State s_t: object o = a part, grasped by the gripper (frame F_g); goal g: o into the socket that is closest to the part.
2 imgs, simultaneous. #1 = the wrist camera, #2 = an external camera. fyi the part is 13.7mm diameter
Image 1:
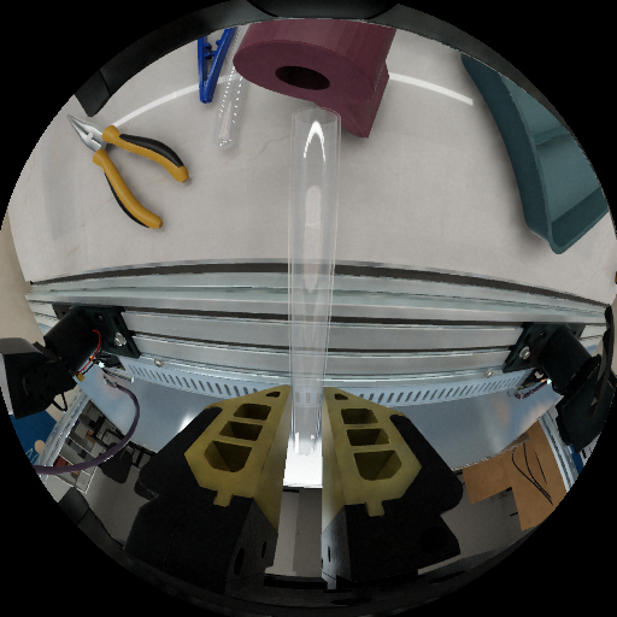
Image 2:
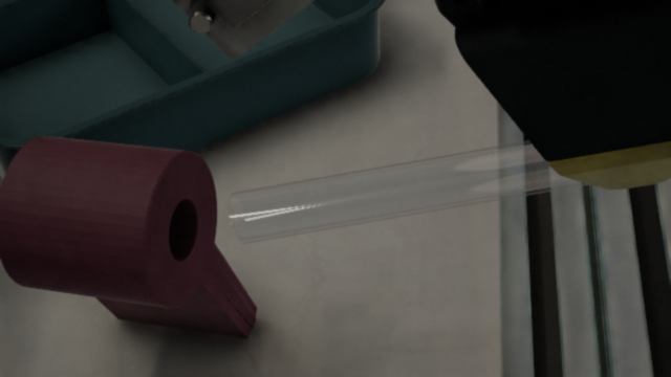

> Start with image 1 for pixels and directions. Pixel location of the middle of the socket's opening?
(302, 78)

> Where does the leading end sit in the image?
(316, 116)

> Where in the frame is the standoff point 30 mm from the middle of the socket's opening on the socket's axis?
(273, 165)

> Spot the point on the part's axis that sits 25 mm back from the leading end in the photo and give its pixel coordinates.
(313, 196)

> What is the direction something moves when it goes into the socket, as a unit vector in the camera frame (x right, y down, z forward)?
[0.28, -0.80, -0.53]

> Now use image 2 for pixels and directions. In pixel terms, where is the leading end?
(236, 218)

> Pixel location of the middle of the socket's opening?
(183, 229)

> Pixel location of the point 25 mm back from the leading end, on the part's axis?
(328, 202)

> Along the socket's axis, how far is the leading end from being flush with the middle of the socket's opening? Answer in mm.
12.0 mm

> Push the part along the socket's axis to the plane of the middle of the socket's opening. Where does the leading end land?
(195, 213)

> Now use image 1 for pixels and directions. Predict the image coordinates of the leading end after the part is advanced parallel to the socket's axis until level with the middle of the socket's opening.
(328, 84)

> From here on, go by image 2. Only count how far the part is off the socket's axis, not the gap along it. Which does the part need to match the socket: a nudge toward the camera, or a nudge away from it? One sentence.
It needs a nudge toward the camera.

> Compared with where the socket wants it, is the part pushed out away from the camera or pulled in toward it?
Pushed out

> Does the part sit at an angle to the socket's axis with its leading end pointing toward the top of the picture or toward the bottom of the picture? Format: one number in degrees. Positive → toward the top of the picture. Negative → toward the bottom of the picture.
-16

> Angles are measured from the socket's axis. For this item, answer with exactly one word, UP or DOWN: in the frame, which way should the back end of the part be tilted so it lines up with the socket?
DOWN

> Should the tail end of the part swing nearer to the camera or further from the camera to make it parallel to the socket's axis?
Nearer

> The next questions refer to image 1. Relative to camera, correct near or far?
Far

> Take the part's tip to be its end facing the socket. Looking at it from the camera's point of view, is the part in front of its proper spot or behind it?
front
